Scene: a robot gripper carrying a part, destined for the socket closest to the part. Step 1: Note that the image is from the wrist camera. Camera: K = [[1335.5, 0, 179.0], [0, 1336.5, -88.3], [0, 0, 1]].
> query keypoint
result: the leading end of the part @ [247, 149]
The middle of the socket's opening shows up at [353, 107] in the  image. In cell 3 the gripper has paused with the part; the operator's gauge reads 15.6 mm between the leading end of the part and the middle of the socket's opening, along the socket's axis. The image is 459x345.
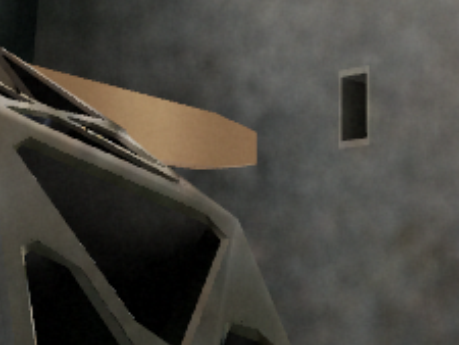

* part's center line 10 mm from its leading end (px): [173, 134]
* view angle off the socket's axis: 42 degrees
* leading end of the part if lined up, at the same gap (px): [254, 81]
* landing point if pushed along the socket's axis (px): [349, 170]

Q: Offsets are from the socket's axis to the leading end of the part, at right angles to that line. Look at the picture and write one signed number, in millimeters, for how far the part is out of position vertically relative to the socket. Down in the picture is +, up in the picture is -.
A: +6.8 mm

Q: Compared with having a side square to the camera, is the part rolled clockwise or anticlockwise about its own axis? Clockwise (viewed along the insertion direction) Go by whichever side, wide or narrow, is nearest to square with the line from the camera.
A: anticlockwise

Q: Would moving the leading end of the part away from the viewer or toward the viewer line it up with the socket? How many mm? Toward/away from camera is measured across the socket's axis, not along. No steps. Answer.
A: away, 1.2 mm
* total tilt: 1 degree
